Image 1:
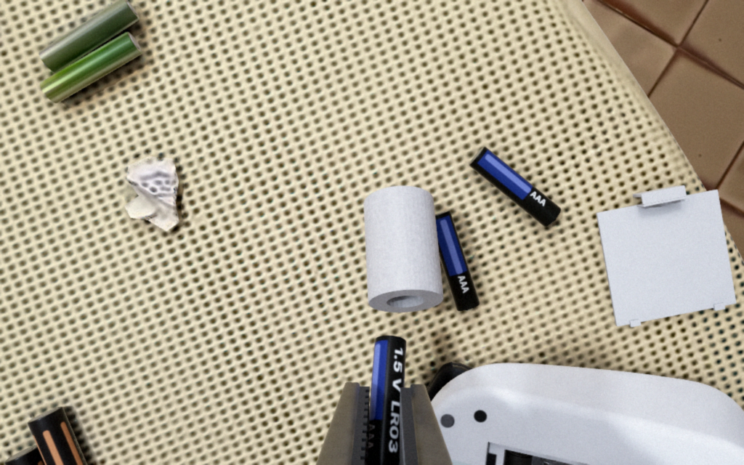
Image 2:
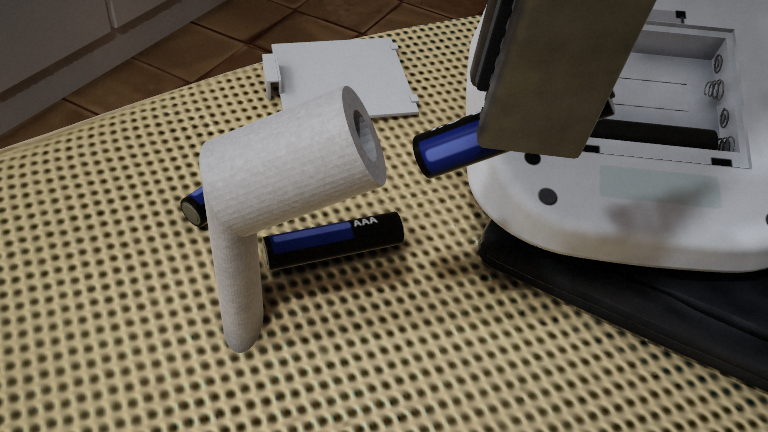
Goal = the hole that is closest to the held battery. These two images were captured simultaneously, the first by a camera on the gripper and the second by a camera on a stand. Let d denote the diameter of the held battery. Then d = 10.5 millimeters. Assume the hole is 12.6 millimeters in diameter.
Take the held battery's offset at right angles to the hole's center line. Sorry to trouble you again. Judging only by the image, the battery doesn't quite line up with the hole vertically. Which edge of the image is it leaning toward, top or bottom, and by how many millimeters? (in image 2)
Bottom, 9.4 mm
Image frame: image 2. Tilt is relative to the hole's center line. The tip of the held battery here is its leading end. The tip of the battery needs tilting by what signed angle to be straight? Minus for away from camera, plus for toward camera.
+9°
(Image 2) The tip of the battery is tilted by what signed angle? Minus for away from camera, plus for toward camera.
-9°
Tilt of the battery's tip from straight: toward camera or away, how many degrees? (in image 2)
Away, 9°
